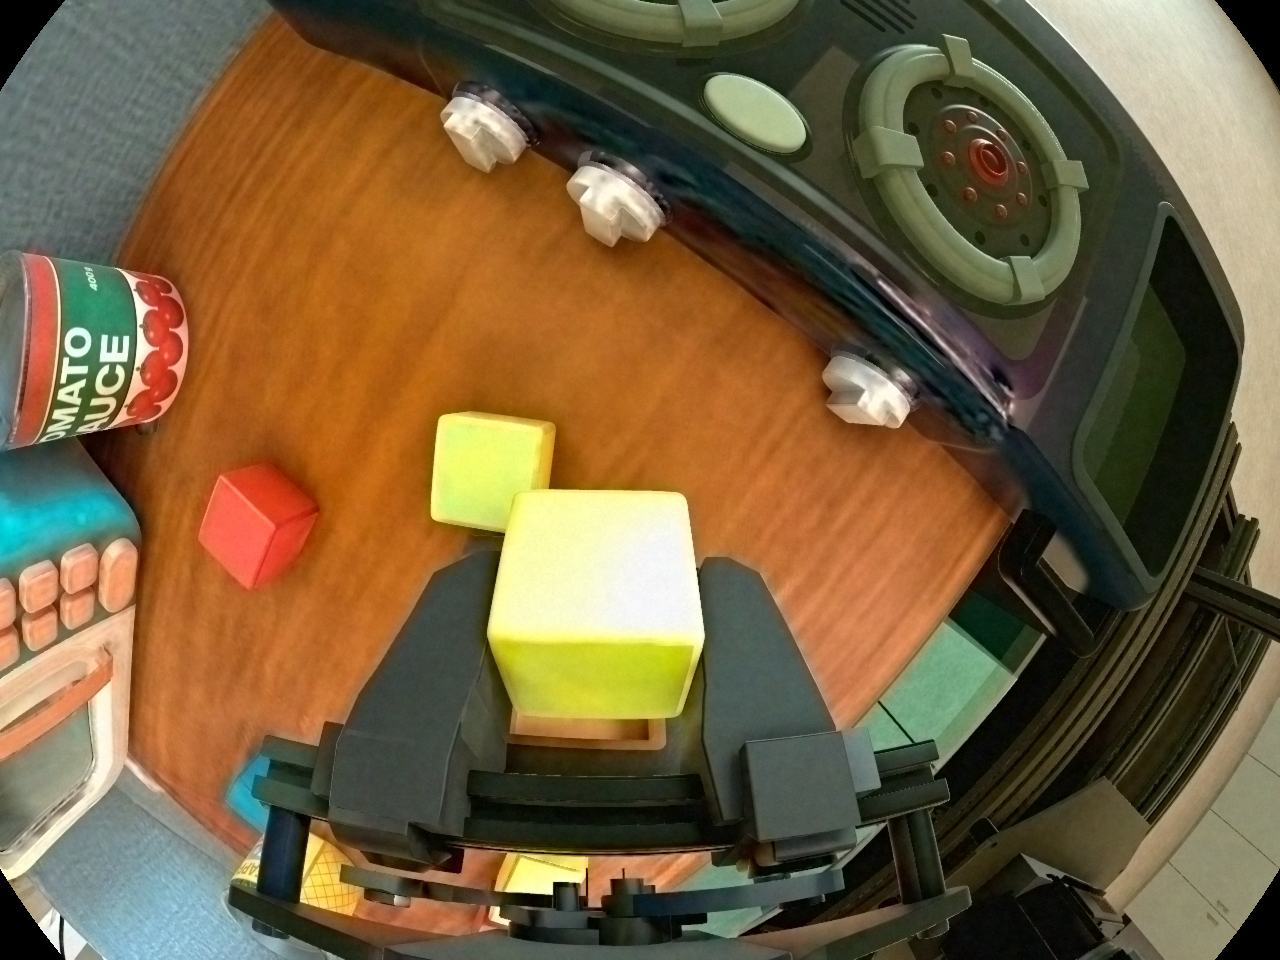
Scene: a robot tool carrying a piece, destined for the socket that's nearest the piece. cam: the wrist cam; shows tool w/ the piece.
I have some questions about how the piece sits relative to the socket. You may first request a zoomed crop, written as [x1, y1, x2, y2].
[370, 510, 800, 940]
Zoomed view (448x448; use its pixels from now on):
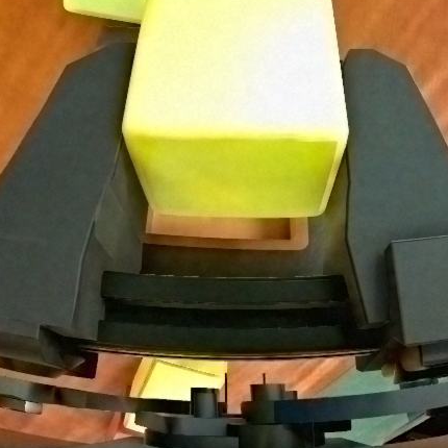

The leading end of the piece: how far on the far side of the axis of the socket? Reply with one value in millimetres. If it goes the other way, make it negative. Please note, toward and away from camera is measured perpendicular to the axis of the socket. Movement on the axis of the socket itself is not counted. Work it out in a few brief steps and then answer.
Leading end at (238, 147), socket at (218, 171)
Gap along the axis ≈ 18.1 mm
Pushed straight in, it lands at (240, 194)
Its miss has a component of 24.6 px to the near side
Scale that way ≈ 3.96 px/mm
Offset = 24.6 / 3.96 = 6.2 mm
Final answer: -6.2

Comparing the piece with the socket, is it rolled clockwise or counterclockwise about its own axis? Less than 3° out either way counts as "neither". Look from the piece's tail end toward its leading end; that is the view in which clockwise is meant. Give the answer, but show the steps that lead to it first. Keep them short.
Across its leading end, its midline runs from (159, 144) to (318, 146)
Matched to the socket, that would run from (159, 143) to (318, 148)
So it's rolled about 1° counterclockwise
Final answer: neither

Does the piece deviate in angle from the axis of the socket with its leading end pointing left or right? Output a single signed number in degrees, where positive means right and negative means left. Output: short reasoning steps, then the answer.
Leading end at (238, 147)
20 mm back along its center line: (236, 83)
If it were straight, that would be at (237, 74)
The difference has a component of 1.5 px left
At about 6.44 px/mm, that's 1.5 / 6.44 = 0.2 mm
Its tail end leans asin(0.2 / 20) = 1° that way, so its leading end points right
Final answer: 1

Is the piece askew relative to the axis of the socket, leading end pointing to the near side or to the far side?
Far side

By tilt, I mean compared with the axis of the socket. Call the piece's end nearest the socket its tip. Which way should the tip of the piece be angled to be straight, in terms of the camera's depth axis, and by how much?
Toward the camera, 5°

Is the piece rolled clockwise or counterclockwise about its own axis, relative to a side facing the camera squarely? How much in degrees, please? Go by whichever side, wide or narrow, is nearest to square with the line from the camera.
Clockwise, 3°
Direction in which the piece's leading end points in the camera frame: [-0.04, 0.75, 0.67]
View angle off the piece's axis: 29°
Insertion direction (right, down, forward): [-0.04, 0.80, 0.59]
